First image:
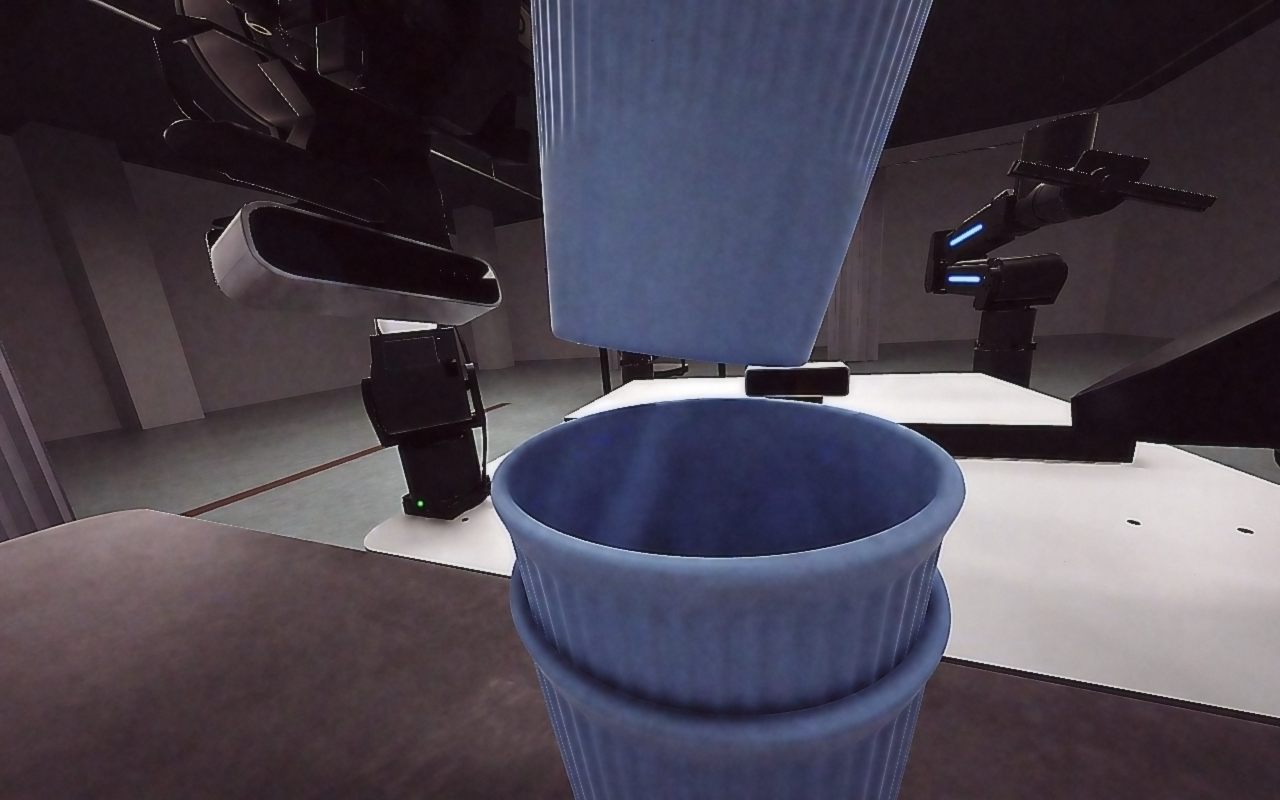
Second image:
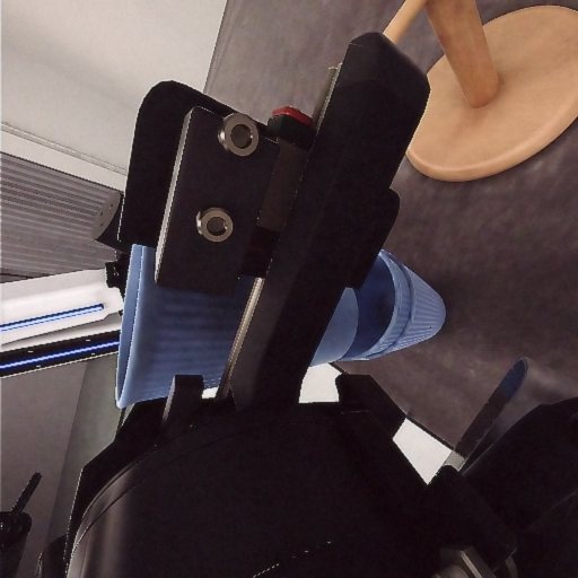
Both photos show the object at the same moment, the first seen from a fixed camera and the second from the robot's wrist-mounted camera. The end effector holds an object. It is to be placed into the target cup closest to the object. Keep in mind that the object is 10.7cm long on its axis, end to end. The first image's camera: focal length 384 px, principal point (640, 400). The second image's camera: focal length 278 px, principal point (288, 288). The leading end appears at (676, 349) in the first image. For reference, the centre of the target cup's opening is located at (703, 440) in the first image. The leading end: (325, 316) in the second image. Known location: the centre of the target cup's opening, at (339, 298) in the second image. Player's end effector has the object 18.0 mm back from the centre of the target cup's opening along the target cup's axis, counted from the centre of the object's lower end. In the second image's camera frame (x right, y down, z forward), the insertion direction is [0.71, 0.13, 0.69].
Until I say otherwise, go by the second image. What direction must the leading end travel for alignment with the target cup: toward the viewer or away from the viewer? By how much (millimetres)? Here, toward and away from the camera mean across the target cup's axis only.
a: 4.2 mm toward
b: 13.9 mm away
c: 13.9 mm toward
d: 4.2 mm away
d

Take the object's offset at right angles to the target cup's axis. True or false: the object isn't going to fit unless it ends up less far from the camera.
False

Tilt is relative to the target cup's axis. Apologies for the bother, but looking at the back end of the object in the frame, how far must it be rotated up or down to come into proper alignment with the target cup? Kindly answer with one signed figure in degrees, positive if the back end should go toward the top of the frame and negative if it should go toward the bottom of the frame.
+2°
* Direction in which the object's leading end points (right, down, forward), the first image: [-0.11, 0.97, 0.19]
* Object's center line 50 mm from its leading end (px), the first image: (708, 103)
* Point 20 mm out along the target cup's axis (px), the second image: (321, 295)
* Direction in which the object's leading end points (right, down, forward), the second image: [0.84, 0.11, 0.54]
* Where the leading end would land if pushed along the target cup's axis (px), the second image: (342, 317)
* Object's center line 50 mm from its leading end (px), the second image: (253, 310)
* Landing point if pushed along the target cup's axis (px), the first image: (680, 425)
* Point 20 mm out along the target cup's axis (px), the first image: (698, 342)

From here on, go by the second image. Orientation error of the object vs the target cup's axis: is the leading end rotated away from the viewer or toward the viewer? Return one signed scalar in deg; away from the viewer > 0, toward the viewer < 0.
-11

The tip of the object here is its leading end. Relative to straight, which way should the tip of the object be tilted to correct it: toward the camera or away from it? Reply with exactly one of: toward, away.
away

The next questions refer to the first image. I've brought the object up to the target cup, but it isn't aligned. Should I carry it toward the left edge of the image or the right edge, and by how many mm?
The right edge, 4.7 mm

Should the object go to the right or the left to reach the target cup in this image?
The right
